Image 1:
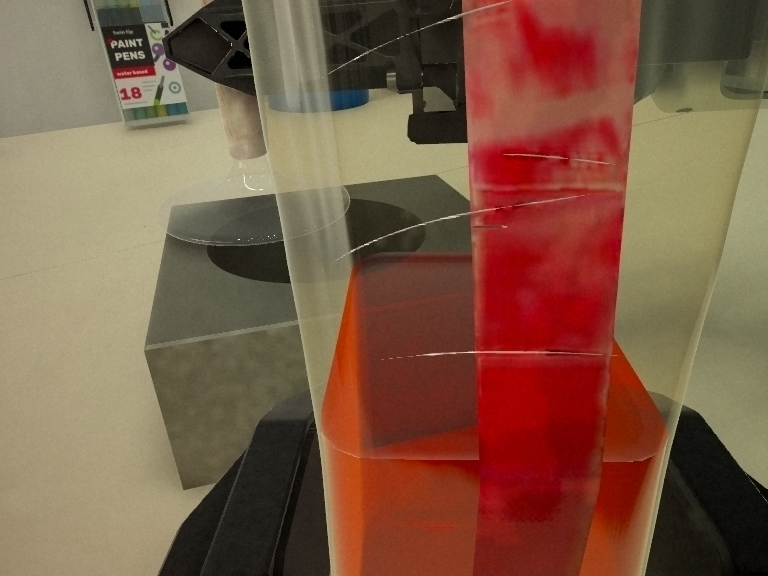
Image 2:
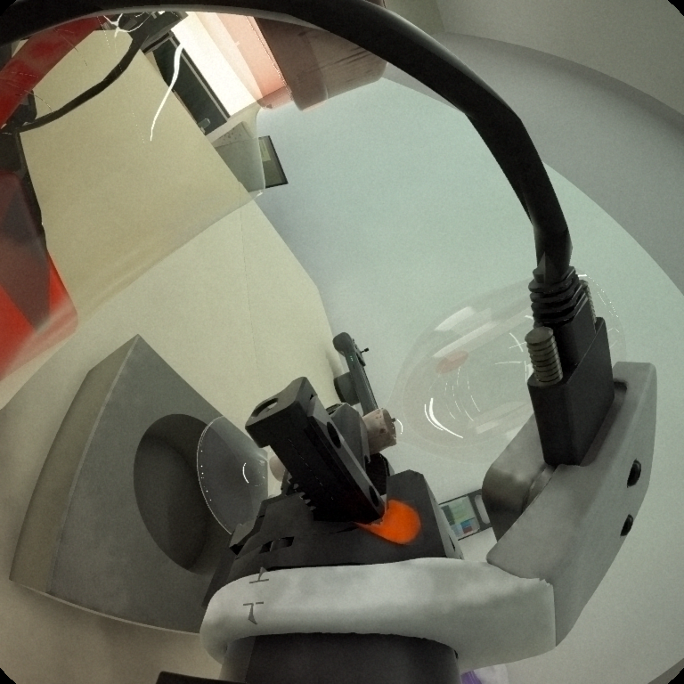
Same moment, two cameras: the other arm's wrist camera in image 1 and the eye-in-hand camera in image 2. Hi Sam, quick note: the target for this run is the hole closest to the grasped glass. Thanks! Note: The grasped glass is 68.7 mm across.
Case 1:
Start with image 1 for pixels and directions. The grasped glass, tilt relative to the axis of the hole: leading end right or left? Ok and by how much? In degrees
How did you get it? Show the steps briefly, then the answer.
Leading end at [256, 206]
30 mm back along its center line: [244, 123]
If it were straight, that would be at [243, 122]
The difference has a component of 1.3 px right
At about 3.0 px/mm, that's 1.3 / 3.0 = 0.4 mm
Its rear end leans asin(0.4 / 30) = 1° that way, so its leading end points left
Answer: Left, 1°
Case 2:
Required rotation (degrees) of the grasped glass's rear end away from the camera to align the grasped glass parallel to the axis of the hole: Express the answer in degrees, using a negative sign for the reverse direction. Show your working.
Leading end at [256, 206]
30 mm back along its center line: [244, 123]
If it were straight, that would be at [243, 122]
The difference has a component of 0.6 px closer to the camera
At about 0.58 px/mm, that's 0.6 / 0.58 = 1.0 mm
Its rear end leans asin(1.0 / 30) = 2° that way, so its leading end points farther from the camera
Answer: 2
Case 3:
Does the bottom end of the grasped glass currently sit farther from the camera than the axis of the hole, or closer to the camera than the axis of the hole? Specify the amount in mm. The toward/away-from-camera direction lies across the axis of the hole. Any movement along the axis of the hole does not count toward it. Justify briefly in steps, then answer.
Image 1: leading end at [256, 206], hole at [318, 233]
Image 2: leading end at [246, 479], hole at [202, 492]
Let g be the gap along the axis, d the offset away from image 1's camera, and s the offset to the right in image 1
s ≈ -20.0 mm
In image 1 it looks 11.9 mm out along the axis: 0.93 g + 0.37 d + 0.02 s = 11.9
In image 2 it looks -0.3 mm across the axis (down is positive): 0.63 d + 0.78 s = -0.3
Solving: g = 3.6 mm, d = 24.3 mm
Answer: Farther, 24.3 mm
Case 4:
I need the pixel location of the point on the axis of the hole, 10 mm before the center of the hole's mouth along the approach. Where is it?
[315, 205]
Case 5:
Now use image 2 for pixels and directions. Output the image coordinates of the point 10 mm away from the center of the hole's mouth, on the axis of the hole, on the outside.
[219, 488]
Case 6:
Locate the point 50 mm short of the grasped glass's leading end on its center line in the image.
[332, 448]
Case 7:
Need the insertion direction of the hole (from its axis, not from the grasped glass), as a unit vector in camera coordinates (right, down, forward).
[-0.90, 0.42, 0.16]
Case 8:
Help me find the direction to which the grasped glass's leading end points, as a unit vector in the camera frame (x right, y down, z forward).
[-0.88, 0.43, 0.19]
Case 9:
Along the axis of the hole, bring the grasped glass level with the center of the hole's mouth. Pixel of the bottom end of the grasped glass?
[241, 481]
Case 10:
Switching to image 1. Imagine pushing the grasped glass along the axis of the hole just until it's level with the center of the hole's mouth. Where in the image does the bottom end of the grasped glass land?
[257, 215]
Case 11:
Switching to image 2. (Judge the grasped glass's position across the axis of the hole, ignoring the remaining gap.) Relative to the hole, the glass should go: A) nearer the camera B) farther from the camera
A
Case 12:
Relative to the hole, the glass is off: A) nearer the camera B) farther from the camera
B
